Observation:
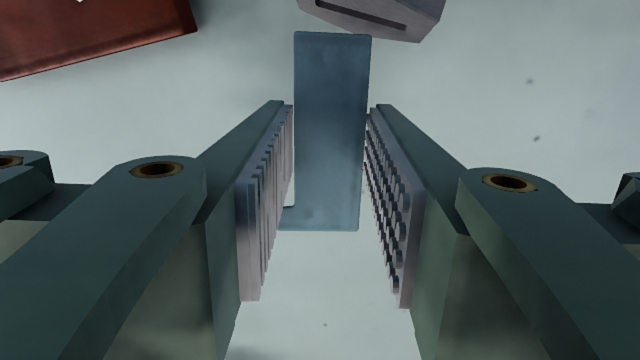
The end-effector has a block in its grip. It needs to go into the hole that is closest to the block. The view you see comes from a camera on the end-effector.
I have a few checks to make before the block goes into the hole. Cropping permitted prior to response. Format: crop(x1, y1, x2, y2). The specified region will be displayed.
crop(160, 0, 490, 330)
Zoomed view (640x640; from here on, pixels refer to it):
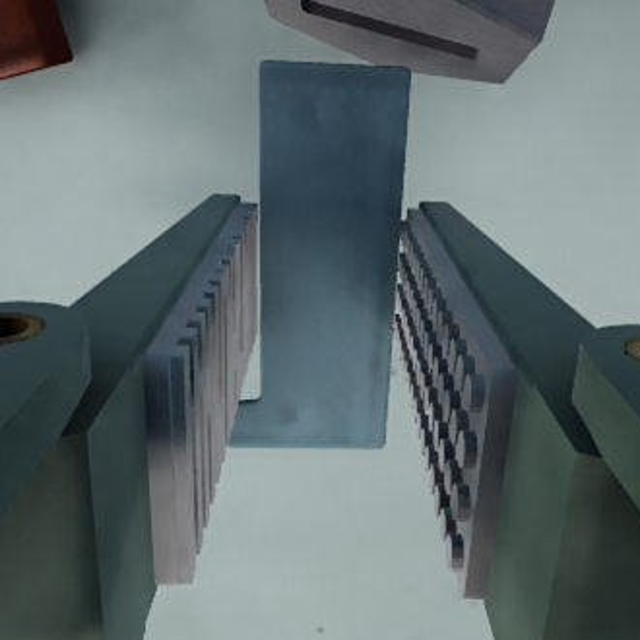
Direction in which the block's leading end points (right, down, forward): [0.07, -0.93, -0.36]

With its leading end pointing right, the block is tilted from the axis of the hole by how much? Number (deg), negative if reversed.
-12

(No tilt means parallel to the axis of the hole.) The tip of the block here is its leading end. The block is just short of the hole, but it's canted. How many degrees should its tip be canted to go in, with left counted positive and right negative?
-12°

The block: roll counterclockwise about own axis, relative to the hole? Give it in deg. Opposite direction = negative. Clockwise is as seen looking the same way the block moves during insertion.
-9

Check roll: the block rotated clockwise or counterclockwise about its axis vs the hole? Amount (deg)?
Clockwise, 9 degrees
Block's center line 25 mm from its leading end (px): (323, 227)
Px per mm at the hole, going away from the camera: 2.0
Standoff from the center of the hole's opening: 7 mm

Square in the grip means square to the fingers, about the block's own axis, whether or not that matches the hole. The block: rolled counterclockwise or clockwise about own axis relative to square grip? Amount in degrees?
Clockwise, 5 degrees
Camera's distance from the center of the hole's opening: 12.2 cm

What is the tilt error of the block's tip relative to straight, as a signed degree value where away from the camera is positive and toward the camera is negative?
-13°

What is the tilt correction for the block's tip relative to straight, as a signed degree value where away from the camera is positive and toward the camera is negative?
+13°
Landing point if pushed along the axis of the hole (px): (348, 16)
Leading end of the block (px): (336, 61)
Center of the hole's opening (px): (389, 30)

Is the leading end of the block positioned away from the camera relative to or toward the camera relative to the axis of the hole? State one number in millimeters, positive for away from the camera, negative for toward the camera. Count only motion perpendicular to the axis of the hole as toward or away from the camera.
0
